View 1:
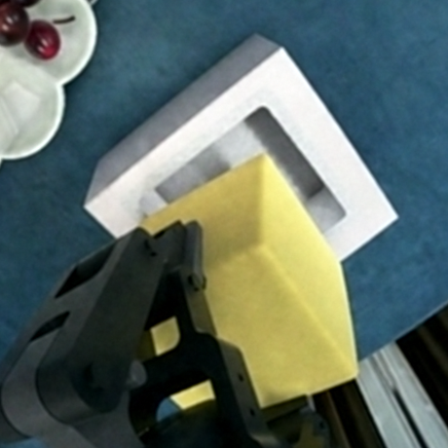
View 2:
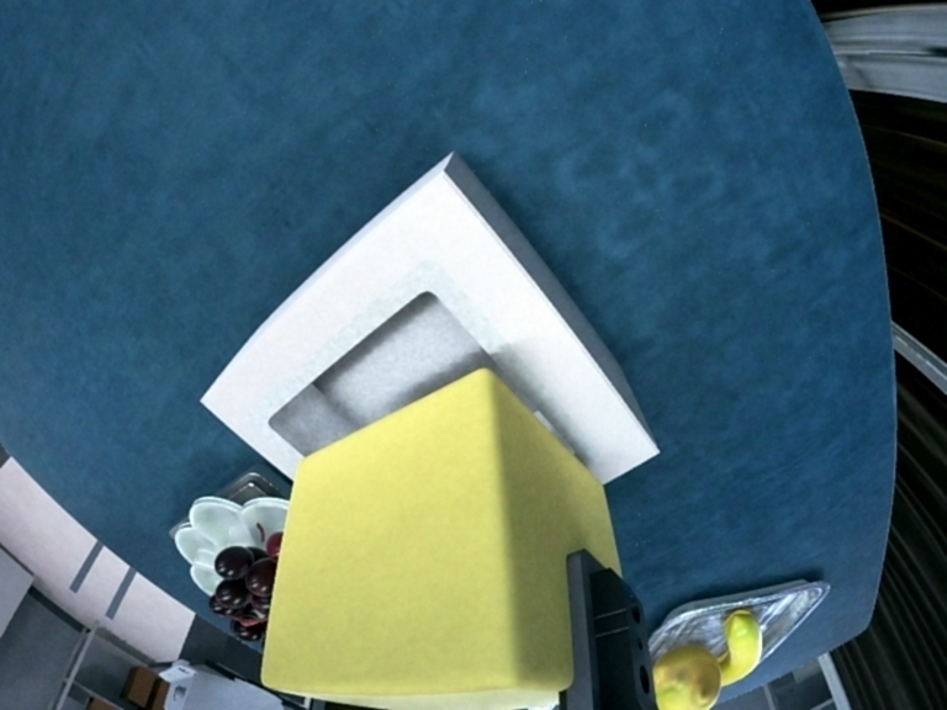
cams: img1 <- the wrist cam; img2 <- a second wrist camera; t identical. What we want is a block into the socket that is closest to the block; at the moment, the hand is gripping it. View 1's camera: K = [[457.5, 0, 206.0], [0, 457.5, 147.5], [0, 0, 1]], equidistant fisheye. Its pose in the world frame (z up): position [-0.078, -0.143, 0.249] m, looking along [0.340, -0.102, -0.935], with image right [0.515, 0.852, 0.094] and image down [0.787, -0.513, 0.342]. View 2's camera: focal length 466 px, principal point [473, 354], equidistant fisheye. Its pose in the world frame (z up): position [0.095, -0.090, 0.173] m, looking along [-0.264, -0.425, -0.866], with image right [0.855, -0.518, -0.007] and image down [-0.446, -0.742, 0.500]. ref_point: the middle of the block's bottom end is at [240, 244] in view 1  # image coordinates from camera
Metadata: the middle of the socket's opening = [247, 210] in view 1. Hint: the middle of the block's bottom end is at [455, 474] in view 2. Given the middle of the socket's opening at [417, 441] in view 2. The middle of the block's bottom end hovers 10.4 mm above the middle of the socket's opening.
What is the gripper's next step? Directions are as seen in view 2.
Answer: Tilt the block's back end 3.7° left and 13.1° closer to the camera, pivoting on its leading end. Turn it 3.6° counterclockwise, as seen from its back end. Shift the block 13.0 mm left and 2.9 mm closer to the camera. Then slide it straight in.
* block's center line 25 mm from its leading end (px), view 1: [236, 277]
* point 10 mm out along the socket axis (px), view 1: [251, 220]
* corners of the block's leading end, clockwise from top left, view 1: [138, 220], [264, 148], [341, 264], [220, 318]
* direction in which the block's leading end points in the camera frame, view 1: [0.14, -0.37, 0.92]
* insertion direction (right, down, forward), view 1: [-0.09, -0.34, 0.93]
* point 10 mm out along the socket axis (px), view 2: [413, 462]
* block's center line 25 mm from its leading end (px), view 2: [455, 548]
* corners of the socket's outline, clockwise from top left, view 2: [262, 422], [428, 287], [578, 454], [412, 540]
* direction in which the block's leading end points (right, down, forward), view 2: [-0.03, -0.69, 0.73]
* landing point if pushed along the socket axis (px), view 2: [456, 452]
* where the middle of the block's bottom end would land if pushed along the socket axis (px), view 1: [237, 233]
